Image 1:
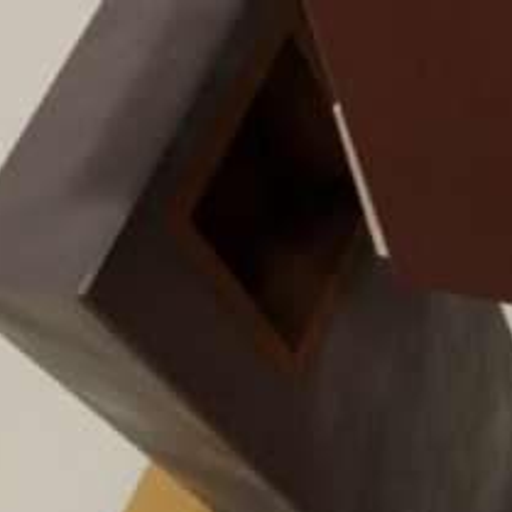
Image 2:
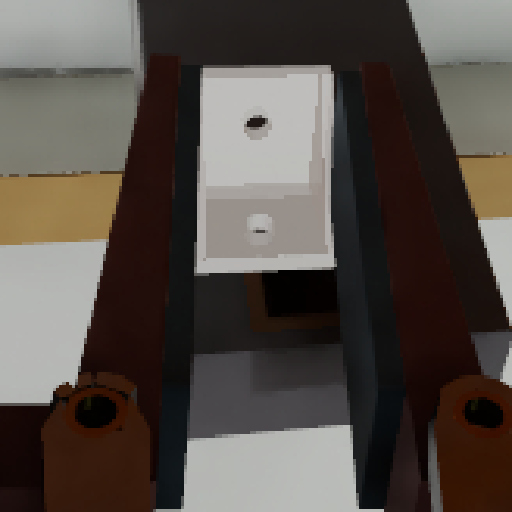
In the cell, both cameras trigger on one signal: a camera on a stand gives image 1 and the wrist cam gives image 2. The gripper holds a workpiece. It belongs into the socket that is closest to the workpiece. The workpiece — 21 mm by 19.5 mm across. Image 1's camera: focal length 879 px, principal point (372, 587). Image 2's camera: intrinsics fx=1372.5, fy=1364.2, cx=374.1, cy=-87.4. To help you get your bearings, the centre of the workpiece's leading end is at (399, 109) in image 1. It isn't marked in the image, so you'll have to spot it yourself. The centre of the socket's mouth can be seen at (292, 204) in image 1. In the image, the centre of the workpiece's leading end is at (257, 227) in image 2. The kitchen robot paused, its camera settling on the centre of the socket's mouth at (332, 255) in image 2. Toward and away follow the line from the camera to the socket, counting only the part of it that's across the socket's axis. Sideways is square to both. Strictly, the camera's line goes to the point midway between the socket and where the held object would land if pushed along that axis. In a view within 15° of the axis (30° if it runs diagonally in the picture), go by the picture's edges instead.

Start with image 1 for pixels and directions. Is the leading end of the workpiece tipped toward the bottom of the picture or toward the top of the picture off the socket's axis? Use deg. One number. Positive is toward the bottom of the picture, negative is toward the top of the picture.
-8

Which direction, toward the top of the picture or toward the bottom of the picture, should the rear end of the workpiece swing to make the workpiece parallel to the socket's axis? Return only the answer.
Up

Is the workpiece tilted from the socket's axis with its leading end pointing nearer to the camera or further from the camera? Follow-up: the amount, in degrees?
7° nearer

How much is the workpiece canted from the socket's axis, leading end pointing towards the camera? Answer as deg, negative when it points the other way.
+7

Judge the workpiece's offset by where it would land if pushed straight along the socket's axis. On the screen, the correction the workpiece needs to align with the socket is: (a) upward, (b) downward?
(b) downward

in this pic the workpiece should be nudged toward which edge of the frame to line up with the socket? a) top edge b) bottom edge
b

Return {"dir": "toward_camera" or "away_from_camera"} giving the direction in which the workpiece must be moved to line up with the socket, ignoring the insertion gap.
{"dir": "toward_camera"}

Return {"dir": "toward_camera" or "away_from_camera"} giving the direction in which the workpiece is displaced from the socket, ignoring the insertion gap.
{"dir": "away_from_camera"}
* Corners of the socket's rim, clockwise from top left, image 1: (290, 30), (372, 194), (294, 355), (189, 217)
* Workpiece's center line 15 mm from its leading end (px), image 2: (264, 144)
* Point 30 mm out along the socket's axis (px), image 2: (356, 115)
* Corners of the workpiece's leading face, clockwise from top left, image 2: (180, 189), (316, 185), (337, 267), (191, 274)
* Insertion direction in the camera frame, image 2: [-0.13, 0.81, 0.58]
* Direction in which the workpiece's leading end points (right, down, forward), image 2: [-0.11, 0.90, 0.42]
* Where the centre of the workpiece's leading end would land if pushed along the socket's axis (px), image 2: (252, 261)
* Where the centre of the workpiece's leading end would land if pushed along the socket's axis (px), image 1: (338, 110)

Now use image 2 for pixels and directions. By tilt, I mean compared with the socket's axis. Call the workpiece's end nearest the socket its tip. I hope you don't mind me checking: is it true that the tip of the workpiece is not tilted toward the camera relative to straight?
No

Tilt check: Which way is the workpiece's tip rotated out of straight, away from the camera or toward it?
The tip is rotated 11° toward the camera.
